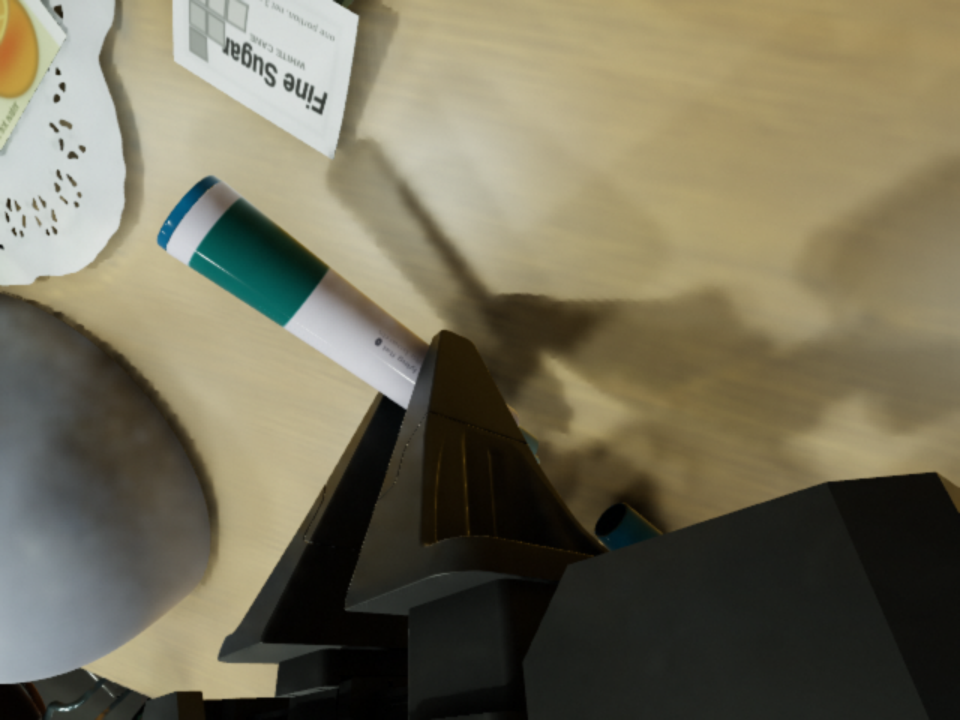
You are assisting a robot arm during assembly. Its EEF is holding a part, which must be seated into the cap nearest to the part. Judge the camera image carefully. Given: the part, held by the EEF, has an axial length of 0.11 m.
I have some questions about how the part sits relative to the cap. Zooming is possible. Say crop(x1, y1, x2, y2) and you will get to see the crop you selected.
crop(500, 420, 680, 600)
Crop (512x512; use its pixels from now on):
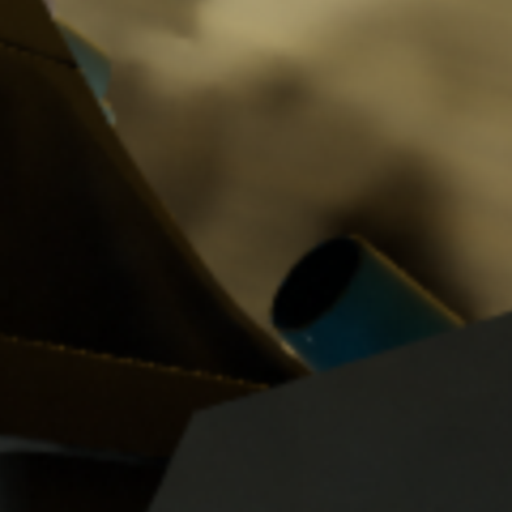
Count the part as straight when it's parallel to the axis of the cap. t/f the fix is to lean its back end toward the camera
false
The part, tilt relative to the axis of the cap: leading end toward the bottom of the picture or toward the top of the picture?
up
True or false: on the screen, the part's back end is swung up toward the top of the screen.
False
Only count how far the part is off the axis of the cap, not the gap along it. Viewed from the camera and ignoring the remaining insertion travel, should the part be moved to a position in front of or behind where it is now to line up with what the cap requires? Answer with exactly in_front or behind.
behind
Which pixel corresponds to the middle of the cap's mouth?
(315, 282)
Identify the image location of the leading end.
(109, 127)
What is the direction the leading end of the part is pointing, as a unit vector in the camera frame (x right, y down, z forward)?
[0.74, 0.58, 0.34]
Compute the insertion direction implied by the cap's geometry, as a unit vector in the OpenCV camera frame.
[0.72, 0.69, 0.10]
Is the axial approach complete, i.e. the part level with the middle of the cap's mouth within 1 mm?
no
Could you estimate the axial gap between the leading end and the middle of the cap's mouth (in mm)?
30.0 mm
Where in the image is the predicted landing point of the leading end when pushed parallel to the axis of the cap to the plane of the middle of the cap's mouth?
(315, 321)
